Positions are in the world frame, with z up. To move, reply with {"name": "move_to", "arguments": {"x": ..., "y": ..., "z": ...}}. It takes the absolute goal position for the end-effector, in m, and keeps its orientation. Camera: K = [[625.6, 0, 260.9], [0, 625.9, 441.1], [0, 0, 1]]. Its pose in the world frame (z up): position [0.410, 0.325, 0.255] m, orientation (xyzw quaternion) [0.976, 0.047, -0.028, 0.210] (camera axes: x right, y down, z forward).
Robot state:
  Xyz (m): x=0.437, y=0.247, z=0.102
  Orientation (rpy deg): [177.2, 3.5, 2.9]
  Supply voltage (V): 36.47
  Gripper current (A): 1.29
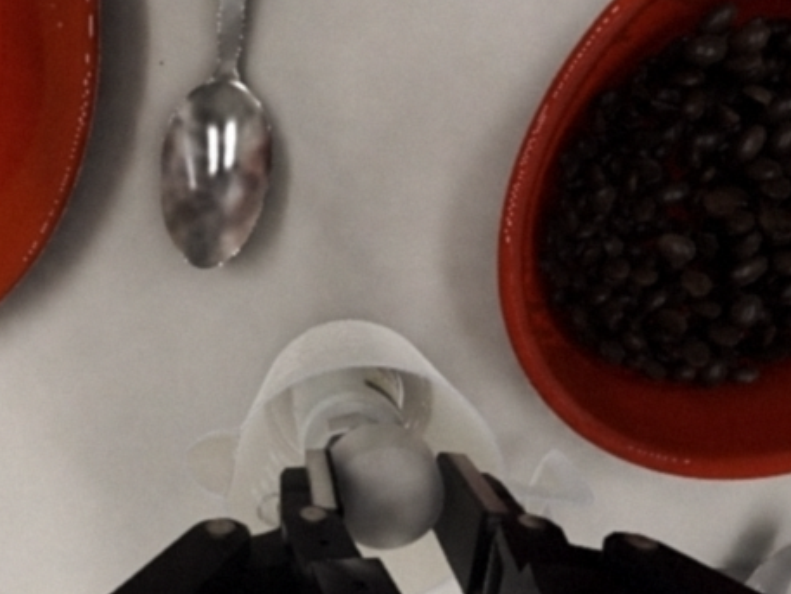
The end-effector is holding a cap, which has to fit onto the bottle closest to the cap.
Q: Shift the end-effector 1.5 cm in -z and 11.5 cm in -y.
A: {"name": "move_to", "arguments": {"x": 0.437, "y": 0.132, "z": 0.087}}
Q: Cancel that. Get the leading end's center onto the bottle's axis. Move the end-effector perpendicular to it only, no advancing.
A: {"name": "move_to", "arguments": {"x": 0.433, "y": 0.238, "z": 0.102}}
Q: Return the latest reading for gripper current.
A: 1.29 A
